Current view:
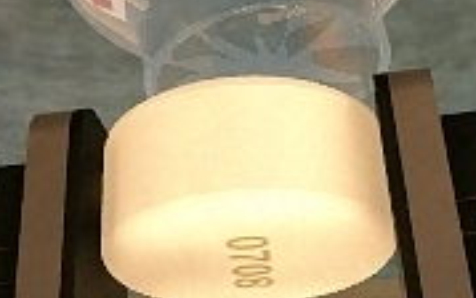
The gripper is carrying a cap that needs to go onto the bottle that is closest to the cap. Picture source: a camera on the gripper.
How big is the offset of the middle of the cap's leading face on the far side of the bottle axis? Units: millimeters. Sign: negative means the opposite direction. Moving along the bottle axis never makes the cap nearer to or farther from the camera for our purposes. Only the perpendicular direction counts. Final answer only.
-1.8

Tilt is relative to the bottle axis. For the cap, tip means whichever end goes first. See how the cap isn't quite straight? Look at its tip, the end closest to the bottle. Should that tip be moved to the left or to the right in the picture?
Left

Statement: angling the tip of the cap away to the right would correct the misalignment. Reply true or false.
false

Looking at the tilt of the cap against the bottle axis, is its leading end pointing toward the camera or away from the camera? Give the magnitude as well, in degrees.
toward, 1 degree
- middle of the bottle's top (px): [277, 125]
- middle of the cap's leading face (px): [244, 141]
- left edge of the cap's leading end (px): [107, 153]
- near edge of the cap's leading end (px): [230, 71]
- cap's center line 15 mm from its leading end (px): [250, 251]
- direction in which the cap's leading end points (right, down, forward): [-0.06, -0.85, 0.52]
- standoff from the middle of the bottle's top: 2.7 mm
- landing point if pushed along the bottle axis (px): [241, 124]
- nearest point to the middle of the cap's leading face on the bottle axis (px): [280, 142]
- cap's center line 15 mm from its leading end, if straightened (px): [260, 249]
